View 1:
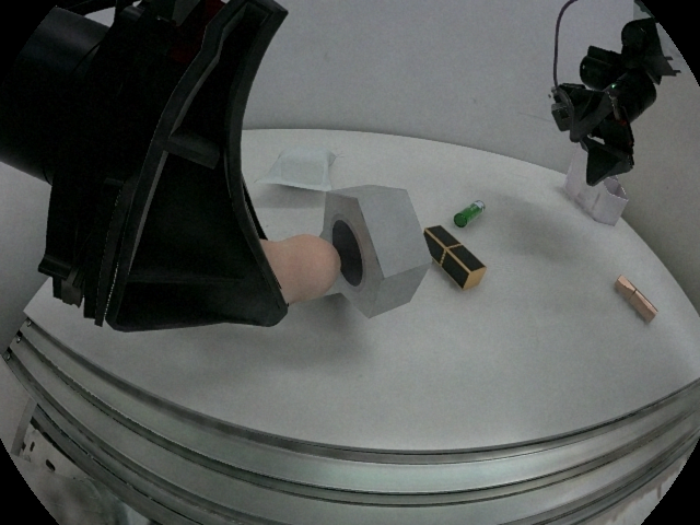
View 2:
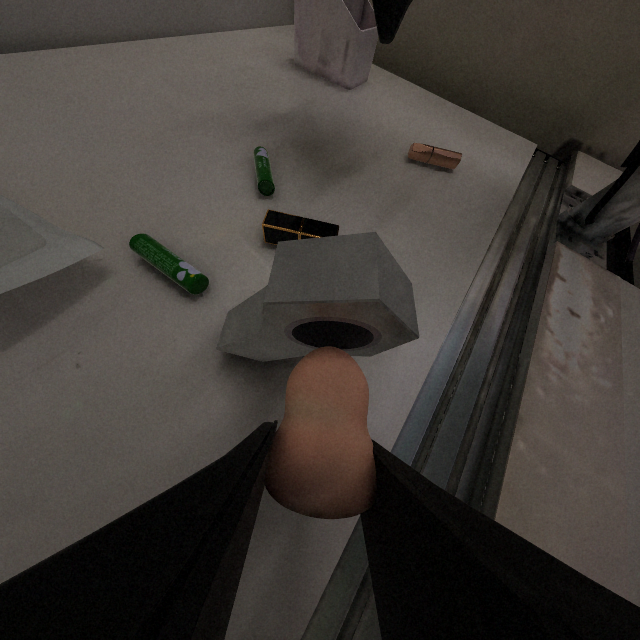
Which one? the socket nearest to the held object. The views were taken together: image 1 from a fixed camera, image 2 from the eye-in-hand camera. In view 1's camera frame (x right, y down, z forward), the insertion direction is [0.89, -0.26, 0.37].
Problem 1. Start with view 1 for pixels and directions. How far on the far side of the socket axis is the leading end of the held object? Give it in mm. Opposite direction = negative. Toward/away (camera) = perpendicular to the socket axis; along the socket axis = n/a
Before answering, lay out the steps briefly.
View 1: leading end at [339, 257], socket at [345, 253]
View 2: leading end at [330, 346], socket at [332, 337]
Let g be the gap along the axis, d the offset away from view 1's camera, and s the offset downward in view 1
s ≈ 1.3 mm
In view 1 it looks 4.0 mm out along the axis: 0.93 g + 0.36 d = 4.0
In view 2 it looks -0.5 mm across the axis (right is positive): -0.84 d + 0.54 s = -0.5
Solving: g = 3.7 mm, d = 1.4 mm
Answer: 1.4
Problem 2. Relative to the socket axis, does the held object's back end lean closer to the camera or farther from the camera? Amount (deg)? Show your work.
If it were straight, the held object would be seen about 70° from end-on
It's seen about 70° from end-on
Its back end leans 70 - 70 = 0°
Answer: 0°
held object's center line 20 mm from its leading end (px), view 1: [304, 267]
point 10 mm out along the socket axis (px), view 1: [328, 258]
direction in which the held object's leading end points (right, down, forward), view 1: [0.90, -0.25, 0.37]
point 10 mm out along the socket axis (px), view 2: [330, 359]
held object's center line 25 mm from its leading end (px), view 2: [326, 405]
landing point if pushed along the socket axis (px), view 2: [330, 339]
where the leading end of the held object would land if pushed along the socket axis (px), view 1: [345, 256]
